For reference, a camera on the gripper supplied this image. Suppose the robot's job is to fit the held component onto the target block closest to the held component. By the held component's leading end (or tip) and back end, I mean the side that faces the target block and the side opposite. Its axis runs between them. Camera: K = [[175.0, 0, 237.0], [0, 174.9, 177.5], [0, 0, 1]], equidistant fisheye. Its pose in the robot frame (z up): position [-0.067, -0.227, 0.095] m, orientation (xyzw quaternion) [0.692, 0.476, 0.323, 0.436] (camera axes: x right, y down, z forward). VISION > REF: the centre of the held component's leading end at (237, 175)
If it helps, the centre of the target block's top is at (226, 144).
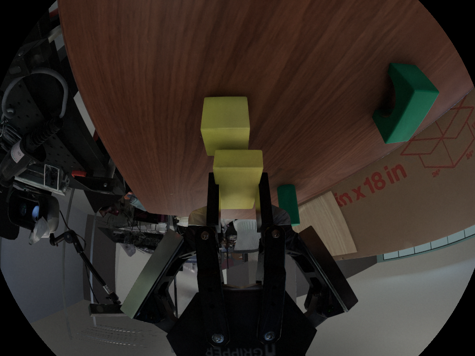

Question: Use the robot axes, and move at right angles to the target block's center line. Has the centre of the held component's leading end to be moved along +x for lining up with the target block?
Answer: no
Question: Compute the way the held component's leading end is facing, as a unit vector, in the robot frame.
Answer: [0.13, -0.04, -0.99]
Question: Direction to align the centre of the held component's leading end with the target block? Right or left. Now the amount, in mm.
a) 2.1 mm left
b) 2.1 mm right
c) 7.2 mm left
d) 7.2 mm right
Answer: c
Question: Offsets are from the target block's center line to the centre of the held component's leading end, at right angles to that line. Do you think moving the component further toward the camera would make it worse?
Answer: No
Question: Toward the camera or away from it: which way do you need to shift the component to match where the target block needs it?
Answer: Toward
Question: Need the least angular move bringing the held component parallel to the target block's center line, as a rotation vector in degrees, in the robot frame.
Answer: [2, 8, 0]
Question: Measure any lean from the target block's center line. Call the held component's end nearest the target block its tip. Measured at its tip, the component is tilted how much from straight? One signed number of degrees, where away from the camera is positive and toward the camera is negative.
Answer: +8°
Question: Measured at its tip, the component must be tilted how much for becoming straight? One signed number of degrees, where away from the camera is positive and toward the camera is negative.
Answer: -8°
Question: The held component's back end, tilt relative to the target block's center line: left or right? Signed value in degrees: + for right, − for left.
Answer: -1
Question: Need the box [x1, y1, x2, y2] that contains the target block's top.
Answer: [199, 128, 251, 156]
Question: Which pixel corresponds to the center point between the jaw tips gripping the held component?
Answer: (237, 178)
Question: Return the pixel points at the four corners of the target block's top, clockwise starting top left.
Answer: (199, 129), (251, 128), (247, 155), (206, 156)
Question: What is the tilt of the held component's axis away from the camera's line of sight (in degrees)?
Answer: 57
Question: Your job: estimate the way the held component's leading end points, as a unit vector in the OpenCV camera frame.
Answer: [-0.02, -0.85, 0.53]
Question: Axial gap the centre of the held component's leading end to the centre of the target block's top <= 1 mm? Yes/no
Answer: no
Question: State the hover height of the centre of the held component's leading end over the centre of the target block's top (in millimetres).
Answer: 9.0
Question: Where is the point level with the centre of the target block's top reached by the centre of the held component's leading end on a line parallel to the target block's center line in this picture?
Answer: (237, 165)
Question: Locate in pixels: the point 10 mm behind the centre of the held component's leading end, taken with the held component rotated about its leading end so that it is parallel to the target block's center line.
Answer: (237, 188)
